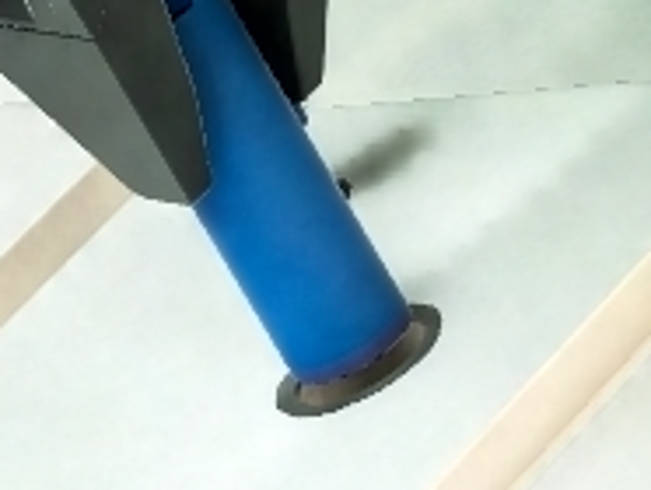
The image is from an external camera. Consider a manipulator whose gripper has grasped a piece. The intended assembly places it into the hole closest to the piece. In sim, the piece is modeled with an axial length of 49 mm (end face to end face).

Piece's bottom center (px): (353, 345)
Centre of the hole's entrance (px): (359, 360)
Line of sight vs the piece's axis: 67°
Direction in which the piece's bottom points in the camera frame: [0.48, 0.79, 0.38]
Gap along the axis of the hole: 0.2 mm
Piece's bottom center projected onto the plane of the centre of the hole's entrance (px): (354, 347)
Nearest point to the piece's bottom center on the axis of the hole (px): (359, 358)
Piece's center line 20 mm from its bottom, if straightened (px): (272, 208)
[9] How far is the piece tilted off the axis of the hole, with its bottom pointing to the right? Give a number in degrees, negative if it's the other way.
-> 0
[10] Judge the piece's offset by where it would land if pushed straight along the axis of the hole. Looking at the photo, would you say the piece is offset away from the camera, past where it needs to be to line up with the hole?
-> Yes
